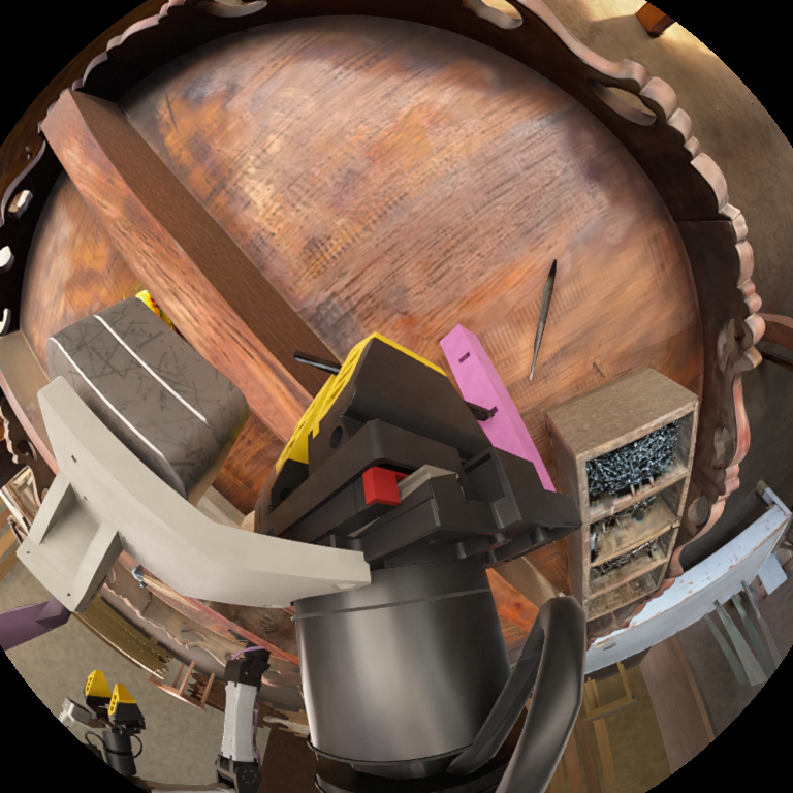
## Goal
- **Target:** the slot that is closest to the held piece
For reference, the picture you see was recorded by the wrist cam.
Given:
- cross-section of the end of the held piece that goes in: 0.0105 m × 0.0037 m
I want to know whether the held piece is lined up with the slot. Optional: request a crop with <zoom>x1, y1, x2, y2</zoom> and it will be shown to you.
<zoom>430, 370, 540, 480</zoom>
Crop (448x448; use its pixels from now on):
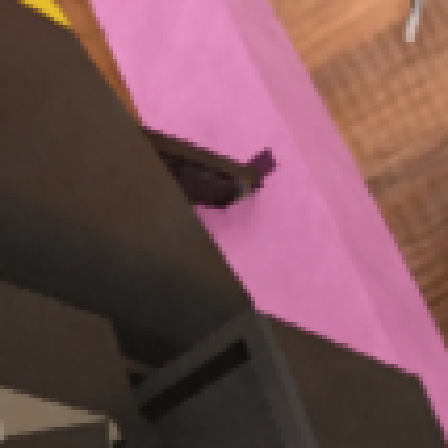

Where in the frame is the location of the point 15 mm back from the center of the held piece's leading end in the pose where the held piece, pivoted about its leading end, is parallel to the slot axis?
[188, 163]

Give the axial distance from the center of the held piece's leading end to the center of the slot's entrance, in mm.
0.8 mm

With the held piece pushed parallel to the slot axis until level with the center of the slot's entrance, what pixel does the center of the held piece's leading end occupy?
[242, 191]

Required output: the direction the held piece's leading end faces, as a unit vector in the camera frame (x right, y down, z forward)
[0.74, 0.20, 0.64]

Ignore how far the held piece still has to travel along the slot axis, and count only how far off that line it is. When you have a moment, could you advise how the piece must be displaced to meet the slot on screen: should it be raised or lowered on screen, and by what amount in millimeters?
Raised, 2.6 mm

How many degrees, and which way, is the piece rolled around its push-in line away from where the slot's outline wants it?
8° clockwise.

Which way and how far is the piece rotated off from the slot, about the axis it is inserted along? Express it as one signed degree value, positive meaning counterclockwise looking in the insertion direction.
-8°

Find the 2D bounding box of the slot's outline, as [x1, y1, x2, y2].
[216, 144, 279, 207]

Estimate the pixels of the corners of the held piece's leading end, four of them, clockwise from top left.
[215, 192], [258, 167], [265, 186], [222, 211]

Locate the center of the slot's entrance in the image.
[247, 176]

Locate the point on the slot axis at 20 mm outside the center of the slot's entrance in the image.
[177, 139]

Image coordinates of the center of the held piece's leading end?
[240, 189]

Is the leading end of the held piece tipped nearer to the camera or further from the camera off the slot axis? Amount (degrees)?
further, 5 degrees

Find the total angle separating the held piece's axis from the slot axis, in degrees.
8 degrees
